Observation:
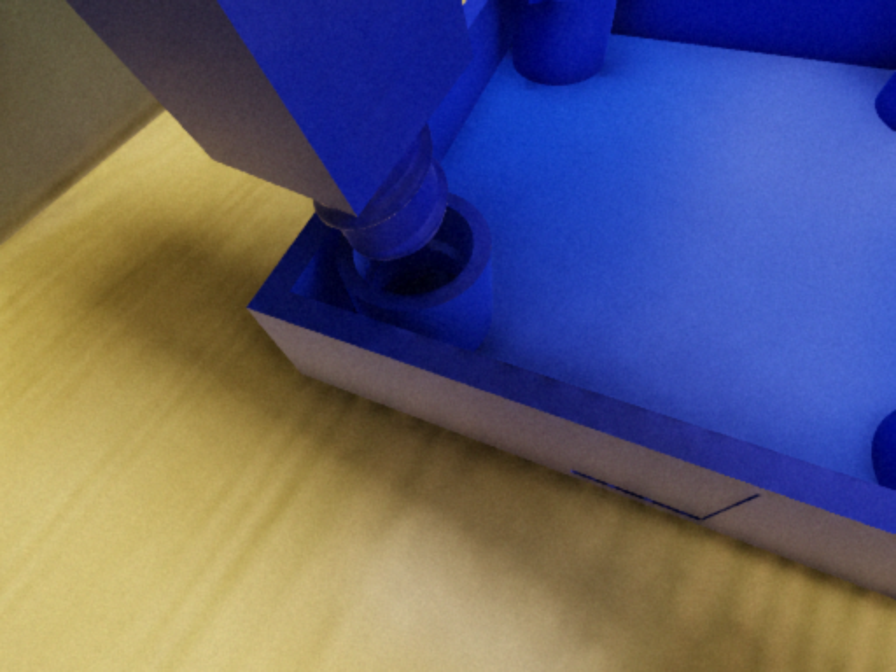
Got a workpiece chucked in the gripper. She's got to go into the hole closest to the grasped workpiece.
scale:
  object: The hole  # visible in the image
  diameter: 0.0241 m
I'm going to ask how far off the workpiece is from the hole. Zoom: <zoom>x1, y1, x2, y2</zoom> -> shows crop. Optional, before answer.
<zoom>200, 0, 630, 430</zoom>
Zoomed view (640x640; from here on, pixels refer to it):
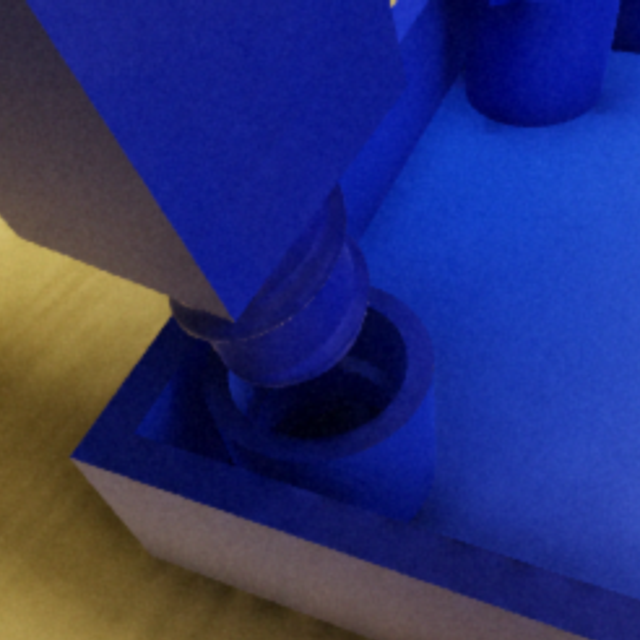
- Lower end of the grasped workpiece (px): (292, 324)
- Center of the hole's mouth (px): (317, 364)
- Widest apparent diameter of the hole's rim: 181 px
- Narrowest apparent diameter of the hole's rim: 138 px
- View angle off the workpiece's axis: 43°
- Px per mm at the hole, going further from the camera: 5.6
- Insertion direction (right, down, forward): [0.09, 0.49, 0.87]
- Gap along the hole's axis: 6.1 mm
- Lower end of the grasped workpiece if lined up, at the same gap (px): (310, 332)
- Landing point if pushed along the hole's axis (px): (300, 356)
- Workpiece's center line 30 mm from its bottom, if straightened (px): (232, 95)
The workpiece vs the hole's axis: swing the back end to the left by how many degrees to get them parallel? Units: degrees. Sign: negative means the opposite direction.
-10
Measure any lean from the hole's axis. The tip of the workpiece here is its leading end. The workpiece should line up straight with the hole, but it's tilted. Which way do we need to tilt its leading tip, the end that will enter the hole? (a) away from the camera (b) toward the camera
b
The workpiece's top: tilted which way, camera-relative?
Toward the camera.
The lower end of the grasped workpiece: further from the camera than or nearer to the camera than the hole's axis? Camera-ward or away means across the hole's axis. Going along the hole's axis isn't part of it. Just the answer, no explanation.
Further
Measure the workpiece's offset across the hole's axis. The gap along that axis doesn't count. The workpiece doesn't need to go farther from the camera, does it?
No, it doesn't.
